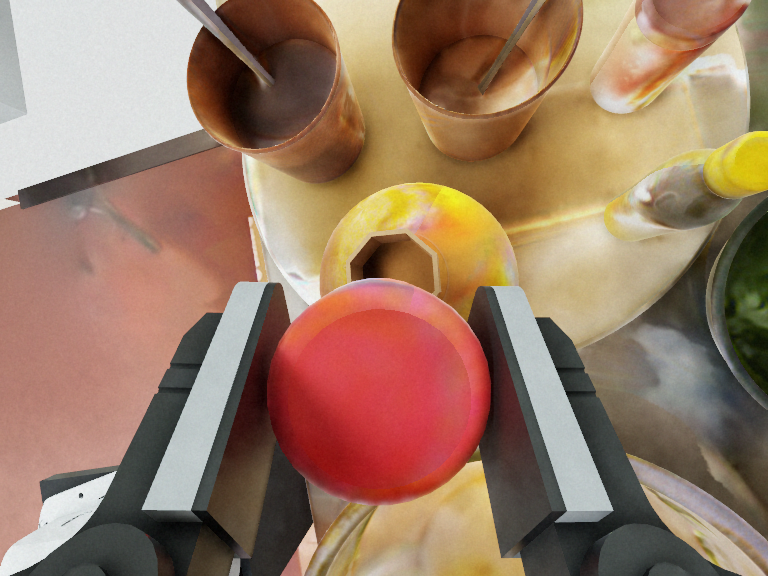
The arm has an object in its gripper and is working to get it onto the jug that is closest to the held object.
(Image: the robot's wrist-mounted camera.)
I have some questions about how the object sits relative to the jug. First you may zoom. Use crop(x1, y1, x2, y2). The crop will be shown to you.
crop(250, 156, 670, 576)
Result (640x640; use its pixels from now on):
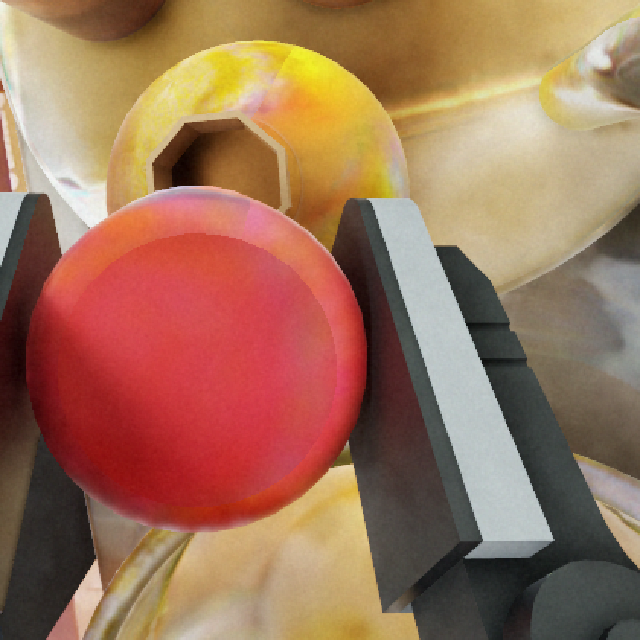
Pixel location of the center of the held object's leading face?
(195, 315)
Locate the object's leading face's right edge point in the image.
(325, 312)
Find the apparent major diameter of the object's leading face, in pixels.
261
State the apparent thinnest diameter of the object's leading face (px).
254
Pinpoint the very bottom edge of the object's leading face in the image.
(195, 442)
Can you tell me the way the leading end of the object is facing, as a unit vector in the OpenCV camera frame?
[-0.03, -0.06, 1.00]
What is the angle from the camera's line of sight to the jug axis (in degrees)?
10
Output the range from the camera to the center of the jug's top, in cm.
11.4 cm
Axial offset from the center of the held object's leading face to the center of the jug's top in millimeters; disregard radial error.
Can't tell exactly from nearly end-on: probably 26 to 38 mm. A side view would help.
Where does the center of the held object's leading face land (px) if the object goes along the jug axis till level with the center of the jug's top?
(231, 282)
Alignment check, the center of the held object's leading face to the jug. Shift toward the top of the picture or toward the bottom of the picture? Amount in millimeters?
19.6 mm up
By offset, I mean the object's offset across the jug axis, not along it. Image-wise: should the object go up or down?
Up
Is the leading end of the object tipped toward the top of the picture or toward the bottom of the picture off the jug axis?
up
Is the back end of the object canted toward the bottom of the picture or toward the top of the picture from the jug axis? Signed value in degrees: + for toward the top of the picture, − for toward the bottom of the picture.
-4
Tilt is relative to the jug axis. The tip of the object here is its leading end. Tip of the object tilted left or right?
Left
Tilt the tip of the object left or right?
Right
